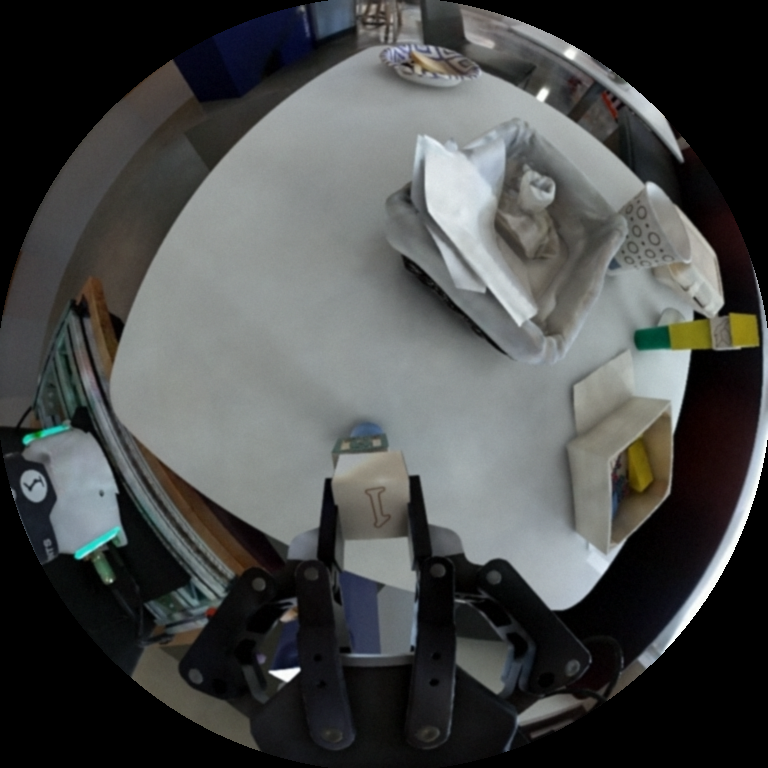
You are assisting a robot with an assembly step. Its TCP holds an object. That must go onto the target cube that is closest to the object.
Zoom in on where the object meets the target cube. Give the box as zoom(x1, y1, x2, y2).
zoom(290, 420, 460, 590)
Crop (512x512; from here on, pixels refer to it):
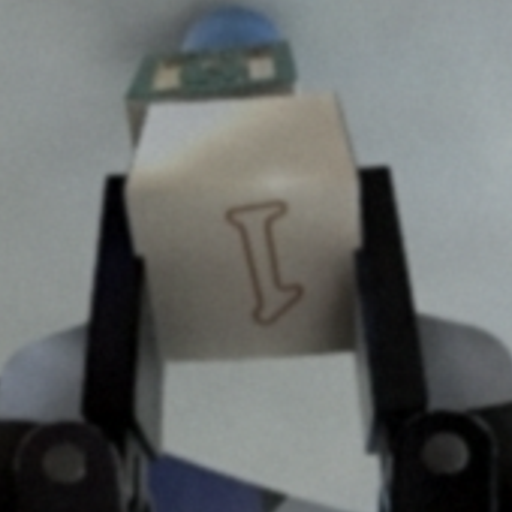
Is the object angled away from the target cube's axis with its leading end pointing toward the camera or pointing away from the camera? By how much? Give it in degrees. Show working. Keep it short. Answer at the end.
If it were straight, the object would be seen about 22° from end-on
It's seen about 28° from end-on
Its tail end leans 28 - 22 = 6° away from the camera, so its leading end points toward the camera
Answer: toward, 6°
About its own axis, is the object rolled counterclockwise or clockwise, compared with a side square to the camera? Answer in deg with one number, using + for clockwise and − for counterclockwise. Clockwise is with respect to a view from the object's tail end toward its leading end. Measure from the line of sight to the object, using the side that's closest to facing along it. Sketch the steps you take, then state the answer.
Across its leading end, its midline runs from [160, 183] to [340, 171]
Square to the camera, that would run from [159, 173] to [340, 180]
So it's rolled about 7° counterclockwise
Answer: -7
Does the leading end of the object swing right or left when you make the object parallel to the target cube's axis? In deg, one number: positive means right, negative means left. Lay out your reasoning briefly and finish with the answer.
Leading end at [250, 178]
30 mm back along its center line: [246, 280]
If it were straight, that would be at [250, 262]
The difference has a component of 2.4 px left
At about 7.54 px/mm, that's 2.4 / 7.54 = 0.3 mm
Its tail end leans asin(0.3 / 30) = 1° that way, so its leading end points right
Answer: -1
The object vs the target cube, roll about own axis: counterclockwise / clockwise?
clockwise
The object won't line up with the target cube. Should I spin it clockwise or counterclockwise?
Spin it 2° counterclockwise.
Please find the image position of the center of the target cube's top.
[221, 172]
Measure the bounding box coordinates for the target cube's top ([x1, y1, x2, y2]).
[122, 79, 317, 256]
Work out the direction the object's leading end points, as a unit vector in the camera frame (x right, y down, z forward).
[-0.02, -0.13, 0.99]
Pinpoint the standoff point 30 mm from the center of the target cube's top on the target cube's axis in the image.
[214, 252]
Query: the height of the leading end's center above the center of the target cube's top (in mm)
3.6 mm
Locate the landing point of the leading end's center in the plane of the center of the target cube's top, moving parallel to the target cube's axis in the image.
[250, 170]
